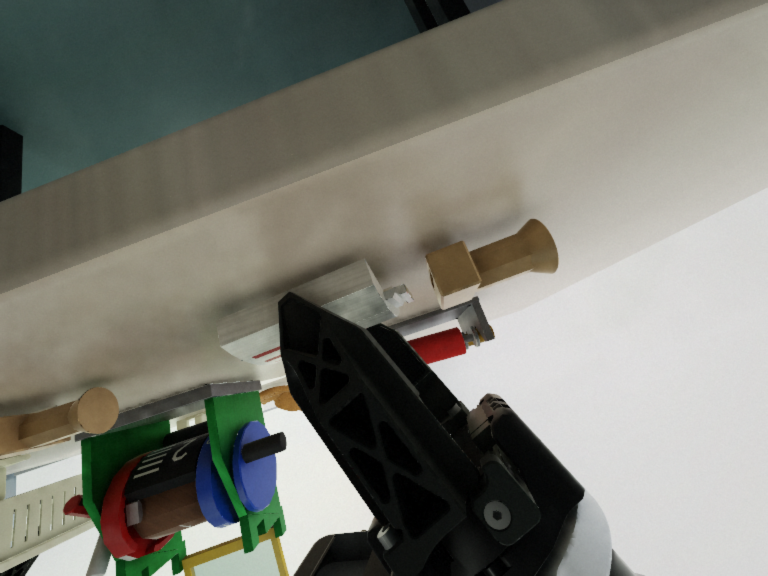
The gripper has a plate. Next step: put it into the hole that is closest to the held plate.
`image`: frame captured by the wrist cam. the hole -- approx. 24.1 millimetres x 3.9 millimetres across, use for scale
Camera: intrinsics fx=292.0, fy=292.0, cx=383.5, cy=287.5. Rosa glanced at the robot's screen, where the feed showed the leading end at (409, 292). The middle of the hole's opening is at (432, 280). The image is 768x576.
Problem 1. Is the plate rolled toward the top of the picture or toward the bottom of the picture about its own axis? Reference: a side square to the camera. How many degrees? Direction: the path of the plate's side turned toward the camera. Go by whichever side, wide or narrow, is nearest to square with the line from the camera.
12 deg up

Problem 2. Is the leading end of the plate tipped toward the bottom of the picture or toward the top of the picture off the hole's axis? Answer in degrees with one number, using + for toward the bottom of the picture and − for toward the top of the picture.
-2

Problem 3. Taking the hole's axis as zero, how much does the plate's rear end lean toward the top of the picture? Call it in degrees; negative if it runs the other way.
-2

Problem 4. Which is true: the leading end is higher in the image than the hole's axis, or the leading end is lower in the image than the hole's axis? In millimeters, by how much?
1.7 mm lower

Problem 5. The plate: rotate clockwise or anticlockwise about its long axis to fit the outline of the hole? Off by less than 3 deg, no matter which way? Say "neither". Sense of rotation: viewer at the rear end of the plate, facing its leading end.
neither
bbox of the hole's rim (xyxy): [428, 267, 434, 290]
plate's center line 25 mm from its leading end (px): (353, 314)
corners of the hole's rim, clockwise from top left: (428, 267), (432, 277), (434, 290), (431, 282)
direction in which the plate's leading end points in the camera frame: [0.92, -0.37, -0.13]
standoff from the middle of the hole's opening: 10.2 mm
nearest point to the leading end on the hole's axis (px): (408, 288)
